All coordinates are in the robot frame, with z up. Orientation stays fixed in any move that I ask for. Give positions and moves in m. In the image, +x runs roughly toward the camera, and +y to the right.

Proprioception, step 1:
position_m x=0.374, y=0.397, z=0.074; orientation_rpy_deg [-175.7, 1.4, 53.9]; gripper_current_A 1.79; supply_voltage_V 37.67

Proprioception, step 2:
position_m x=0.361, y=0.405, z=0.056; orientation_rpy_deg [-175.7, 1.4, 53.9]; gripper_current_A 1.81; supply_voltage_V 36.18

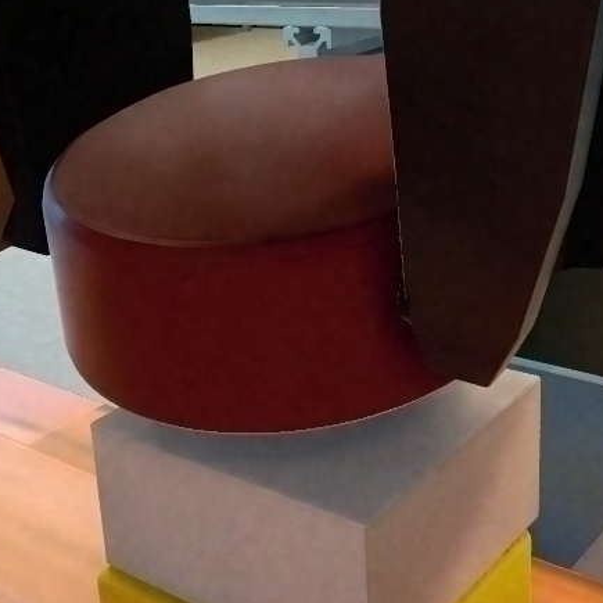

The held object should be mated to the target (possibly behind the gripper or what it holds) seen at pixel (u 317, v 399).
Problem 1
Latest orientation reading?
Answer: [-175.7, 1.4, 53.9]
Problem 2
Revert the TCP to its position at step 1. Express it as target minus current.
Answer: x=0.013, y=-0.008, z=0.018
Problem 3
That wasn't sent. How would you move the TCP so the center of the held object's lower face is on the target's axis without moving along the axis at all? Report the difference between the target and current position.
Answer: x=0.003, y=0.002, z=0.000
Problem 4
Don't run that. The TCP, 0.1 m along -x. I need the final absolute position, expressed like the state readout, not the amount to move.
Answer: x=0.261, y=0.405, z=0.056
